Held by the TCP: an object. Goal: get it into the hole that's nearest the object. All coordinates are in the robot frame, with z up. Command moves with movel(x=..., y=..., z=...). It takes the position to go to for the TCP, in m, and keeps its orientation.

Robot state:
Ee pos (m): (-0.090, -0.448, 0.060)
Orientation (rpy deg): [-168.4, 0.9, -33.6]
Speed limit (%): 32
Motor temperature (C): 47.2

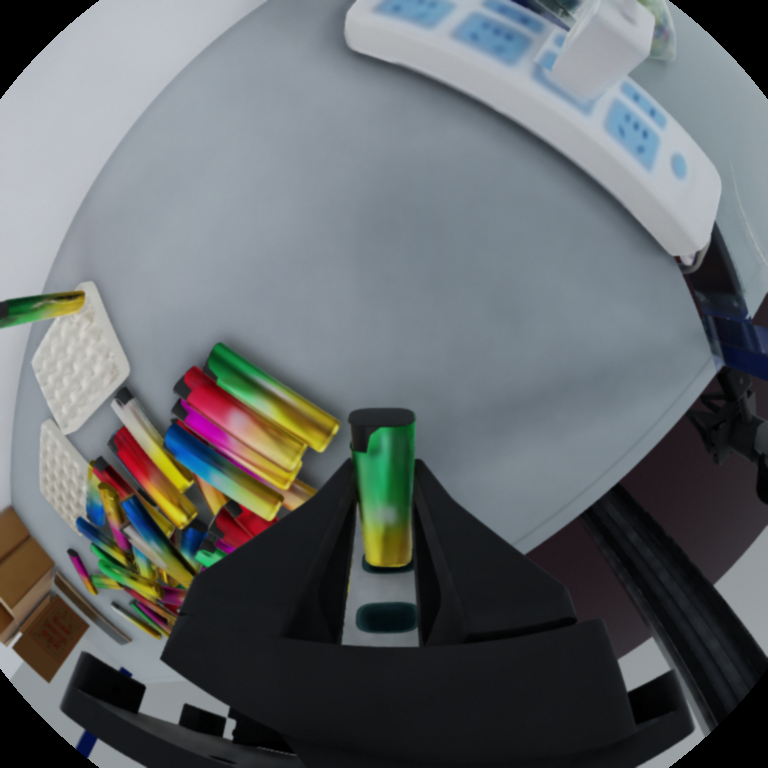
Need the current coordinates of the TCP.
(-0.090, -0.448, 0.060)

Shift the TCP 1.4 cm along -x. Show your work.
Now at (-0.090, -0.448, 0.060)
Move by (-0.014, 0.000, 0.000)
x: -0.090 - 0.014 = -0.104
y: -0.448 + 0.000 = -0.448
z: 0.060 + 0.000 = 0.060
Final answer: movel(x=-0.104, y=-0.448, z=0.060)
